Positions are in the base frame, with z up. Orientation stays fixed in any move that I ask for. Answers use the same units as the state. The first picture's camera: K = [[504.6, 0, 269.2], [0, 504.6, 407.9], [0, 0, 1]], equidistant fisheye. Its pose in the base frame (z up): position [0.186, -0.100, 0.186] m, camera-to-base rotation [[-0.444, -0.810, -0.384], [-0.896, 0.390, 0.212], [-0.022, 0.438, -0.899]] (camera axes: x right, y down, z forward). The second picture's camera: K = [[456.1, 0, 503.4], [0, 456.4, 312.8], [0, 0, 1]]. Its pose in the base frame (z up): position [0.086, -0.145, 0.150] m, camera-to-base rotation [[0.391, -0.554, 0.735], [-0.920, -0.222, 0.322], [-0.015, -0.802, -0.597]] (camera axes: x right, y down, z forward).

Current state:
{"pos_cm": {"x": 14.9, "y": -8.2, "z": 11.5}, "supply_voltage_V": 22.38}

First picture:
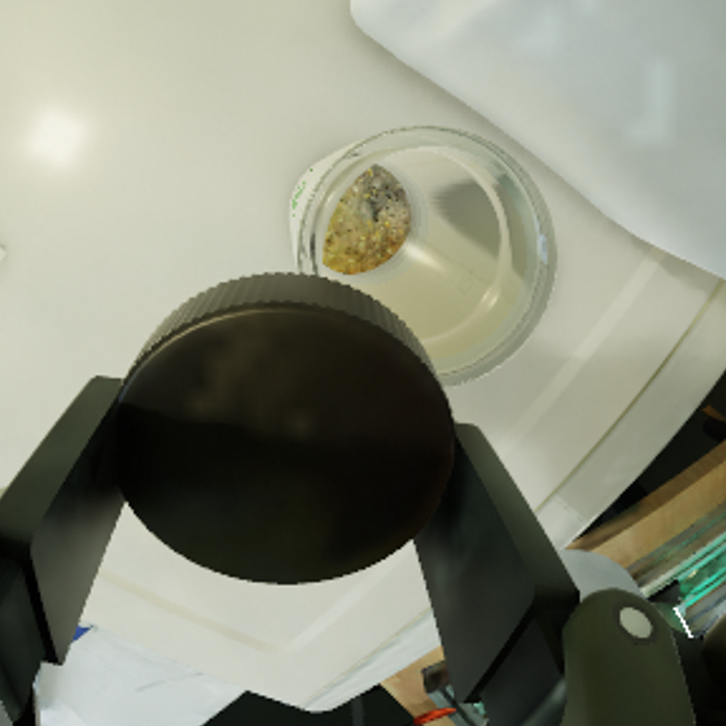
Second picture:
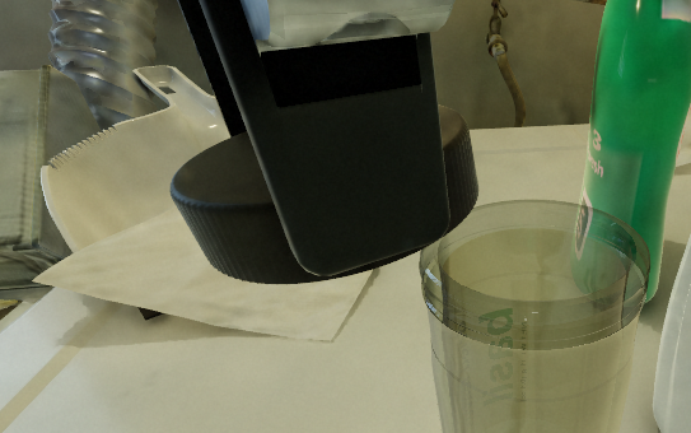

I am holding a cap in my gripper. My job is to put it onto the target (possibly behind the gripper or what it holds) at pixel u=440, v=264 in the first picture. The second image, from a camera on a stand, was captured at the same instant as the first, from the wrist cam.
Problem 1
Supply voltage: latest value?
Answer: 22.38 V

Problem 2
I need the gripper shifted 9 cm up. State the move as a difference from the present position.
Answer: {"x": 0.0, "y": 0.0, "z": 9.0}

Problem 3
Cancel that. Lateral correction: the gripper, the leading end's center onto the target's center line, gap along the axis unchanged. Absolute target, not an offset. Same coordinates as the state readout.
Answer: {"x": 16.1, "y": -11.6, "z": 11.5}
